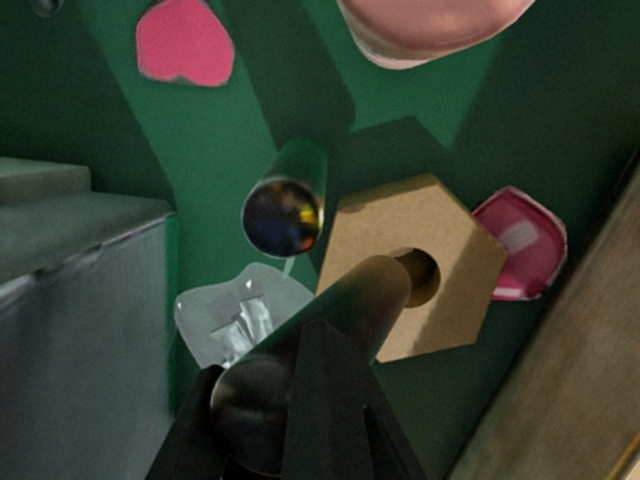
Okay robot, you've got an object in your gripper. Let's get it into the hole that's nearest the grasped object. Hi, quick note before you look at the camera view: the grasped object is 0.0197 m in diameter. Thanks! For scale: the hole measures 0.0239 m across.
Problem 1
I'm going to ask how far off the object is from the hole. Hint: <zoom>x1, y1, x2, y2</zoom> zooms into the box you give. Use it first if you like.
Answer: <zoom>250, 80, 570, 400</zoom>
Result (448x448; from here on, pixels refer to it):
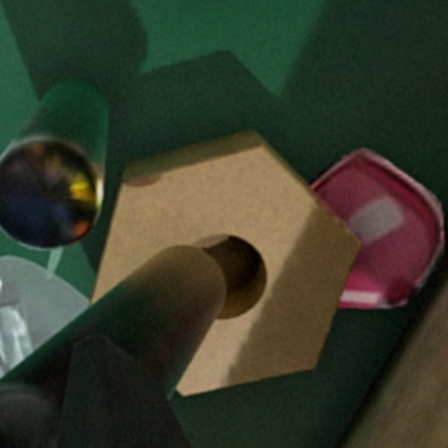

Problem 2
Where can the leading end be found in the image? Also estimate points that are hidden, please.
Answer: (183, 286)

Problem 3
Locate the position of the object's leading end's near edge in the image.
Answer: (180, 244)

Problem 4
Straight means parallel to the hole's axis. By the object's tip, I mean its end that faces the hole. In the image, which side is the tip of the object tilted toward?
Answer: Right

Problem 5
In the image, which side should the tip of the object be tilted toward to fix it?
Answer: Left

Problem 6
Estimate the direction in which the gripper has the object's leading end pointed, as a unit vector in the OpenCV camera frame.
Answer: [0.29, -0.14, 0.95]

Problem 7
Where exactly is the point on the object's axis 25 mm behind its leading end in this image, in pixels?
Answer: (159, 314)

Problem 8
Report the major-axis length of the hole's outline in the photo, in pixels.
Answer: 93

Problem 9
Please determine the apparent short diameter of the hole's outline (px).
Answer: 85

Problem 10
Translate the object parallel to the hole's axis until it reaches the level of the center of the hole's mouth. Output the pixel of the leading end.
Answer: (182, 250)

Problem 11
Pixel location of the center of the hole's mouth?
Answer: (220, 277)

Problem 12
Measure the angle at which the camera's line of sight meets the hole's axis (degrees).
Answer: 20

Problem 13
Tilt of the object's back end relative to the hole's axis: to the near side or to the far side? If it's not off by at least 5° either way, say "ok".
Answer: near side

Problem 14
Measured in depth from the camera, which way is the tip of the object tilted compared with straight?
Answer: Away from the camera

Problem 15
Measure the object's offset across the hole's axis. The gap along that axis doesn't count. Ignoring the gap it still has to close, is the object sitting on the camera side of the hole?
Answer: Yes

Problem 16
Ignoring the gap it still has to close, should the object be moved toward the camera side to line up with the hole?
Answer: No

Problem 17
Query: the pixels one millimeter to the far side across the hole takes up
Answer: 3.6

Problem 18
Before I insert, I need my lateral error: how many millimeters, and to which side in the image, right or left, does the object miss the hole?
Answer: 9.2 mm, left

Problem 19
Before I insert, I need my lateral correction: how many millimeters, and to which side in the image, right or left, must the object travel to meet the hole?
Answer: 9.2 mm, right

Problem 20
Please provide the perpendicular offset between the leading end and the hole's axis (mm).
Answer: 12.4
